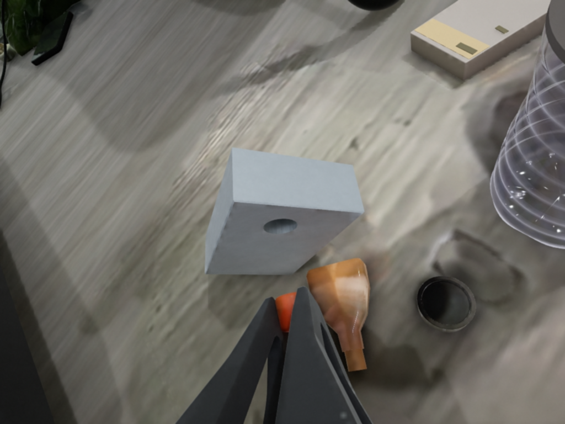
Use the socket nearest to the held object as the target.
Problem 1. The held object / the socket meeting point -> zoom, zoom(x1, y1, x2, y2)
zoom(210, 190, 350, 330)
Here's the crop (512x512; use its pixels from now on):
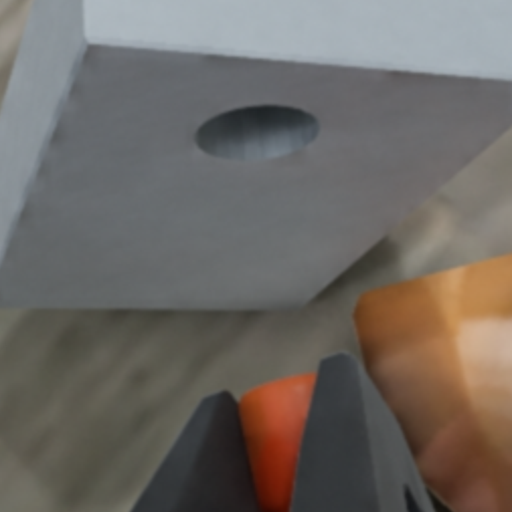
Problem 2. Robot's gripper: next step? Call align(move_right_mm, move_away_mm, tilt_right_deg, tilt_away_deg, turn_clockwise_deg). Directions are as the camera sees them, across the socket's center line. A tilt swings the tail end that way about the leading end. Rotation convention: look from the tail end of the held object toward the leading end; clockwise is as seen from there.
align(-0.8, -7.9, -6, -3, 0)
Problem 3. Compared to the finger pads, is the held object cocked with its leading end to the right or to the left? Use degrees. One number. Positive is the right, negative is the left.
1.9
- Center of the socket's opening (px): (257, 134)
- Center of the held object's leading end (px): (291, 385)
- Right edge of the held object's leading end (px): (346, 373)
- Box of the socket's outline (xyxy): [194, 105, 320, 160]
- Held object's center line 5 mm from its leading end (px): (300, 430)
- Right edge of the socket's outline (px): (320, 127)
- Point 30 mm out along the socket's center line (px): (284, 391)
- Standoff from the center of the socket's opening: 27.7 mm
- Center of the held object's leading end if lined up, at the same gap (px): (281, 369)
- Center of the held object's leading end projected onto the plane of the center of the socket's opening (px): (267, 160)
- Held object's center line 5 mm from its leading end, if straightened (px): (296, 430)
